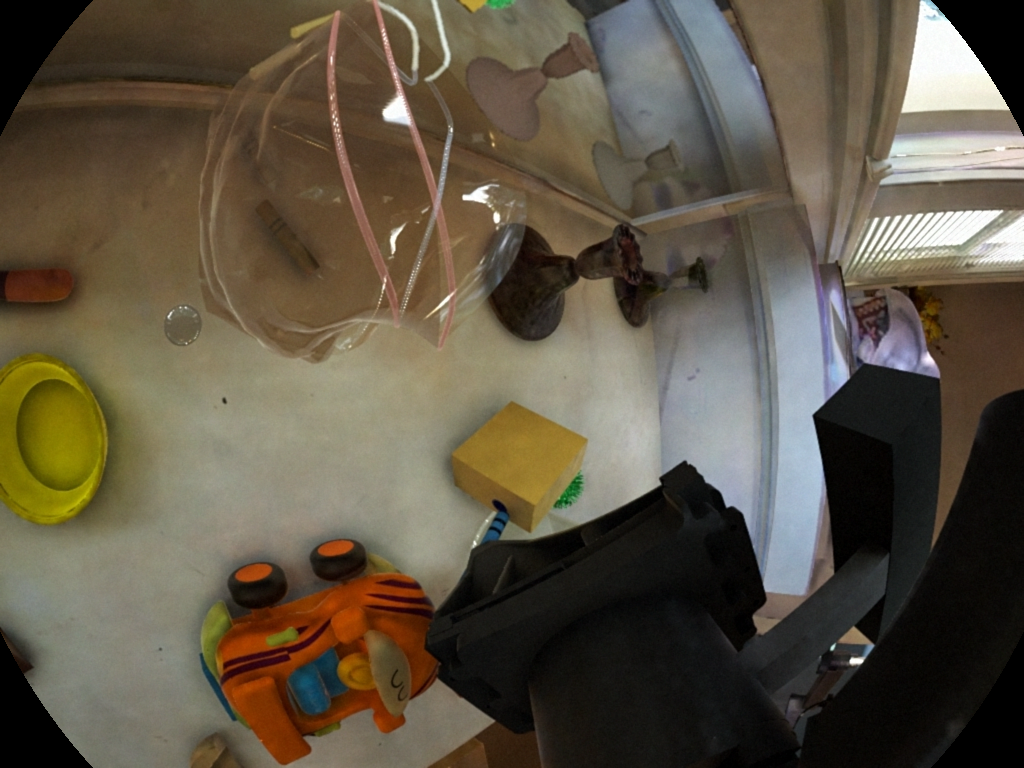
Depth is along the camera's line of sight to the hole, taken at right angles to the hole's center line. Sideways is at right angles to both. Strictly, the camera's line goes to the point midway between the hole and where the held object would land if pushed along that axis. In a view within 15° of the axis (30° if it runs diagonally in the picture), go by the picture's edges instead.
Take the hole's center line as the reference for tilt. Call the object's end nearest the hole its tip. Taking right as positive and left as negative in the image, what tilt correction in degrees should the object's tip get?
11°

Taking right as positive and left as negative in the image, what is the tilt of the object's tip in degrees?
-11°

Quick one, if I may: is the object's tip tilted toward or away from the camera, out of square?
Away

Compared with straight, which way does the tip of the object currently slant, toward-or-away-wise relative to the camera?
Away from the camera

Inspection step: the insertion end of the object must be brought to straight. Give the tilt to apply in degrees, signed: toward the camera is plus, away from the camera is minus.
14°

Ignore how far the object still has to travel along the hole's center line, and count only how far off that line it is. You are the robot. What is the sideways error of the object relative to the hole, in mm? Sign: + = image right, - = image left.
+5 mm

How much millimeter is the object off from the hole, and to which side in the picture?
5 mm to the right
